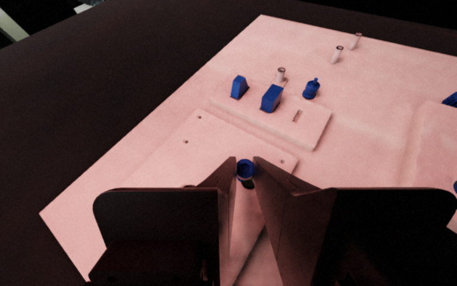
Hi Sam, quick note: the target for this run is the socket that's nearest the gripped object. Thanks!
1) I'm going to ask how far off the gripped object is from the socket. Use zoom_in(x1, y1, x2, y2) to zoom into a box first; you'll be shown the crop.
zoom_in(190, 130, 290, 230)
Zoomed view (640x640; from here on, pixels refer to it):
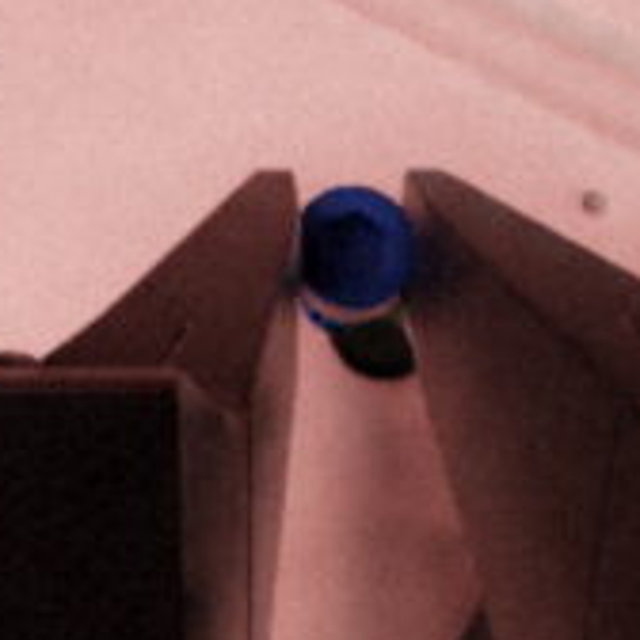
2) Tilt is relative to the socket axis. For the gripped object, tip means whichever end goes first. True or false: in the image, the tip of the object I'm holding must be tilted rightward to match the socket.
True
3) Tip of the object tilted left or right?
Left
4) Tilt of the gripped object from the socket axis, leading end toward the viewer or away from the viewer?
away
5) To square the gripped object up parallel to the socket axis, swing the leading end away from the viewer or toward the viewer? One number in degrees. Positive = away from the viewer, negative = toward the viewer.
-7
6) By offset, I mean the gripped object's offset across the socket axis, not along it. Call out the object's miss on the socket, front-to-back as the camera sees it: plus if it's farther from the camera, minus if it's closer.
+2.4 mm
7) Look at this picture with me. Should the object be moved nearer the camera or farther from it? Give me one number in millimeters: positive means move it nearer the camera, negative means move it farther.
+2.4 mm
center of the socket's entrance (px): (380, 327)
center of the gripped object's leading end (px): (332, 299)
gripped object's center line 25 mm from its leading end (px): (352, 251)
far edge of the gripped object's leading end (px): (334, 266)
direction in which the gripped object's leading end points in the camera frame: [0.00, 0.38, 0.92]
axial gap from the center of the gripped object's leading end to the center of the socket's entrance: 2.4 mm
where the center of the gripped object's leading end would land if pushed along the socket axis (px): (332, 305)
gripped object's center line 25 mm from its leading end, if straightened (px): (331, 221)
